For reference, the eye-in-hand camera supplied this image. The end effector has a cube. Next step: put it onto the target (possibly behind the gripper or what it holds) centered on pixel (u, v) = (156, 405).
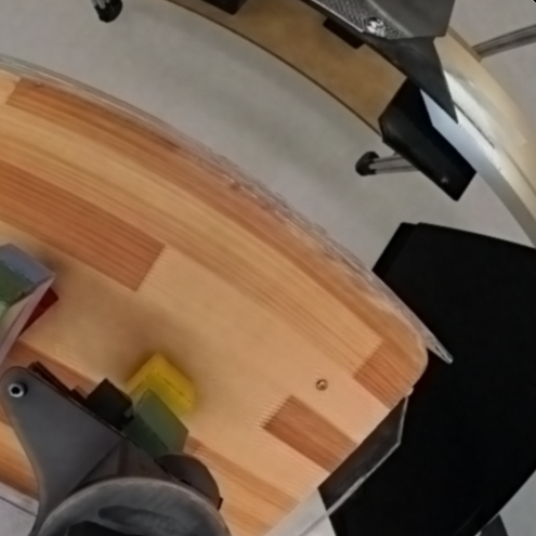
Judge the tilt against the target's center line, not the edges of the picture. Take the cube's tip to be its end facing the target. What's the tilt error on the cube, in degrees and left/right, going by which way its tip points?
9° right
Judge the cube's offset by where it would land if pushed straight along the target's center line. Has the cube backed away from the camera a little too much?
No
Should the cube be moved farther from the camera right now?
Yes
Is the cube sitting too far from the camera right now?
No
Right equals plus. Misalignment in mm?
-2.8 mm
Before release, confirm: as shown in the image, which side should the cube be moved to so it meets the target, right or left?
Right
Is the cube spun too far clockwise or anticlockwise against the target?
clockwise
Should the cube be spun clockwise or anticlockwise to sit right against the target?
anticlockwise
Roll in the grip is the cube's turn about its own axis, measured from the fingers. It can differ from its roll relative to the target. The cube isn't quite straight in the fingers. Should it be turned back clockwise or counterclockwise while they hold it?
It should be turned back counterclockwise, 5 degrees.
